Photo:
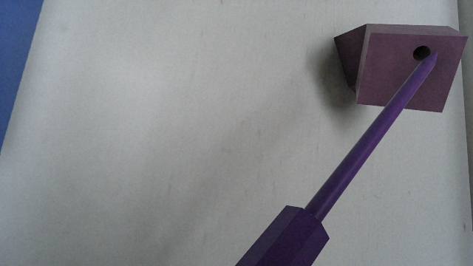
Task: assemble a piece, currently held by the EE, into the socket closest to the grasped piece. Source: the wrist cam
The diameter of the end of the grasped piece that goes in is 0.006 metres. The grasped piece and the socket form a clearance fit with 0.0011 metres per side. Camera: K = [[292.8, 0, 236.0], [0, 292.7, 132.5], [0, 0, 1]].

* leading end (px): [436, 52]
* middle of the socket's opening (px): [421, 53]
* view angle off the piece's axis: 25 degrees
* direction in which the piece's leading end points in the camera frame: [0.66, -0.54, 0.52]
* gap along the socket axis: 12.4 mm
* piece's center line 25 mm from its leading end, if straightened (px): [450, 65]
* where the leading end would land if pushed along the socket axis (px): [430, 47]
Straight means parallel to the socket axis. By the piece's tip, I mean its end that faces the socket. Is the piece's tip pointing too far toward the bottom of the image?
No
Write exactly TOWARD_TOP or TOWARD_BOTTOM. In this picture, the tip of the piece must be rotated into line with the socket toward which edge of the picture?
TOWARD_BOTTOM
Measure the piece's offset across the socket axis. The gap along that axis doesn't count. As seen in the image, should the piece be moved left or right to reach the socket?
Left
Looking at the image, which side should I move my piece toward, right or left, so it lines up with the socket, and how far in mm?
Left, 3.2 mm
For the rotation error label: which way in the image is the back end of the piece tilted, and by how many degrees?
Left, 23°
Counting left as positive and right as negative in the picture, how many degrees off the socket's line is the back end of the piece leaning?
23°
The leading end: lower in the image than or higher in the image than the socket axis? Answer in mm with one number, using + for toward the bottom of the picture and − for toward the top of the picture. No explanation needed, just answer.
-3.2
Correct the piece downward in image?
Yes
